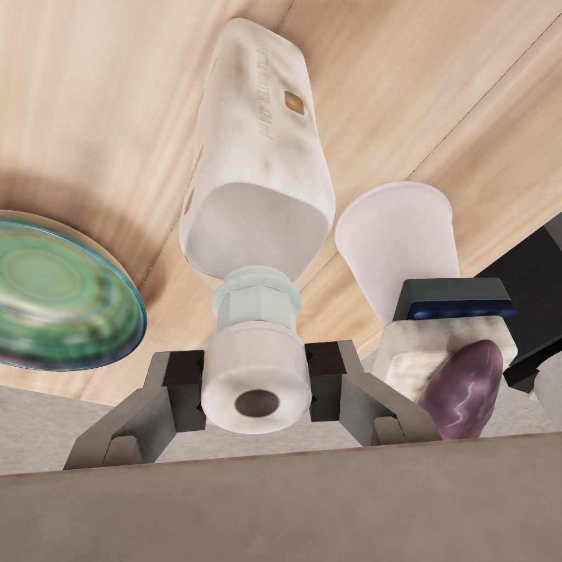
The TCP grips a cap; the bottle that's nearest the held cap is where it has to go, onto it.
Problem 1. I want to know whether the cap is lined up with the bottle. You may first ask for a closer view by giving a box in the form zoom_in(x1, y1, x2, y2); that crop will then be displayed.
zoom_in(190, 300, 340, 450)
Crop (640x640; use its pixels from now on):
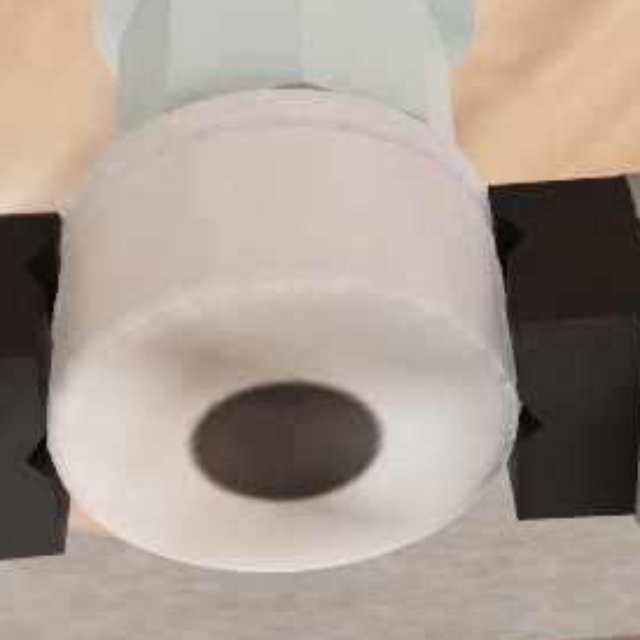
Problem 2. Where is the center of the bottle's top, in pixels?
(287, 186)
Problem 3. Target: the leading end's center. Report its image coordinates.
(278, 243)
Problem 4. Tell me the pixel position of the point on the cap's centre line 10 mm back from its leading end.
(283, 352)
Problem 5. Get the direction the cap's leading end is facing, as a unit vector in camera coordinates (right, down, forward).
[-0.08, -0.61, 0.79]
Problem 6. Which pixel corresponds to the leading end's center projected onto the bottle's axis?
(287, 245)
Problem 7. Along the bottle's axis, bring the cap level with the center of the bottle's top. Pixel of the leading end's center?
(278, 183)
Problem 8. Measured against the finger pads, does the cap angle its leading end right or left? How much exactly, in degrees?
0 deg
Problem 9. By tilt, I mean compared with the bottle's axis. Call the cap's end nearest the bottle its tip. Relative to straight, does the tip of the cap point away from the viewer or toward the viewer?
away
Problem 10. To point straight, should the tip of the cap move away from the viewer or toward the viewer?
toward
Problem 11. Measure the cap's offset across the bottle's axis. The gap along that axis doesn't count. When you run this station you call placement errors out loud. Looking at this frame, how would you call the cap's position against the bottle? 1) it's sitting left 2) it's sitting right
1
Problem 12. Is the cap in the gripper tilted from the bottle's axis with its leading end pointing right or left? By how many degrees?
1 deg left
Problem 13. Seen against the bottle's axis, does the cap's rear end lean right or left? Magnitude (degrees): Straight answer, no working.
1 deg right
